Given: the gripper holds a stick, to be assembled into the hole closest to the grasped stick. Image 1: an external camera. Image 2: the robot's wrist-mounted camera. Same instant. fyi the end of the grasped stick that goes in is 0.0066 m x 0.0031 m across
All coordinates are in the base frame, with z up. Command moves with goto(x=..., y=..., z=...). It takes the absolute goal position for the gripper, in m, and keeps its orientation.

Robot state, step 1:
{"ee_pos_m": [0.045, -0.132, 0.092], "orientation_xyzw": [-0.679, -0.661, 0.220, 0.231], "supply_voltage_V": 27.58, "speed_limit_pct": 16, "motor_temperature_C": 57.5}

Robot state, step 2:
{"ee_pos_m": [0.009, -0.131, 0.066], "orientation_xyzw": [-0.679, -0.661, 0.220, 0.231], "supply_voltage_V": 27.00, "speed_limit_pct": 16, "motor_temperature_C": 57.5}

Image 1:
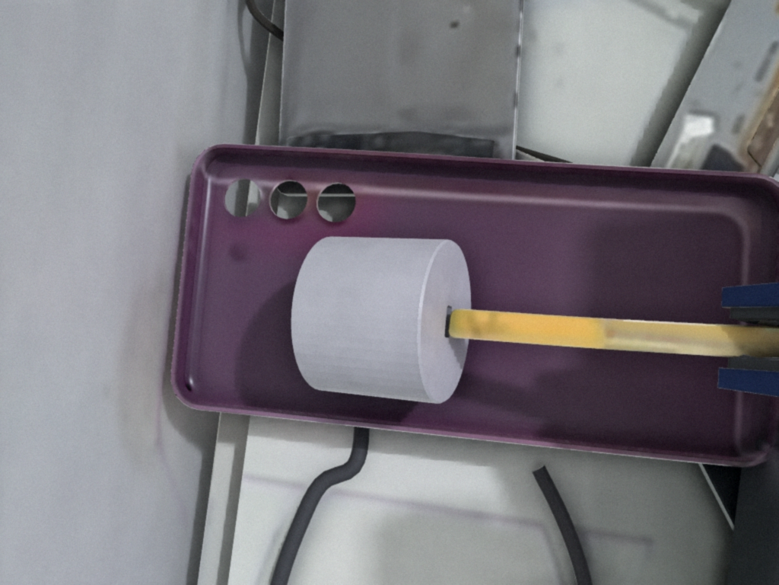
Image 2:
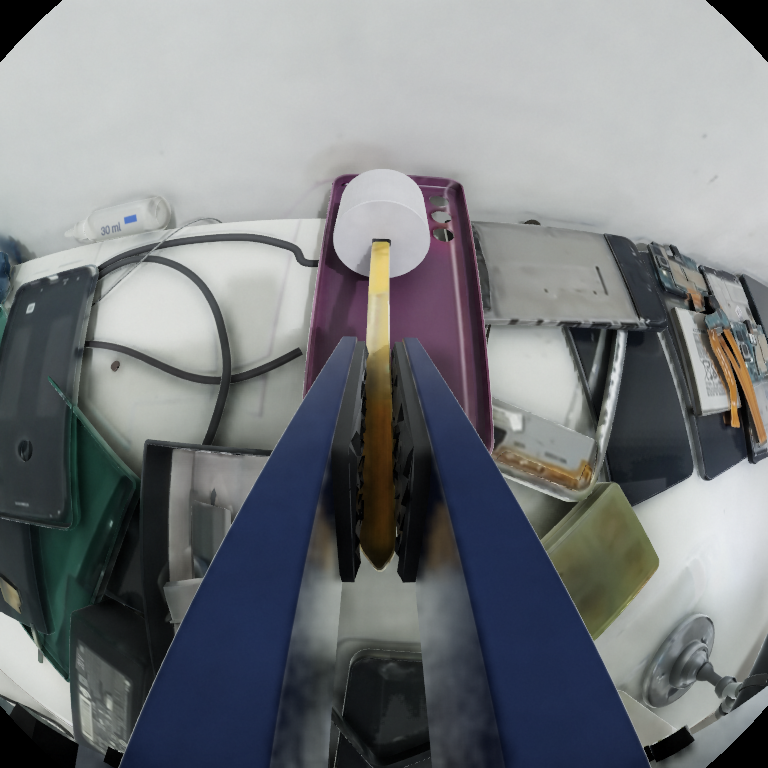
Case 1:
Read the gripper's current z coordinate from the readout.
0.066 m

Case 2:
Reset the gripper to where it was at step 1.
goto(x=0.045, y=-0.132, z=0.092)

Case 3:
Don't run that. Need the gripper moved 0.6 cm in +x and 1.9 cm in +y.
goto(x=0.015, y=-0.112, z=0.066)
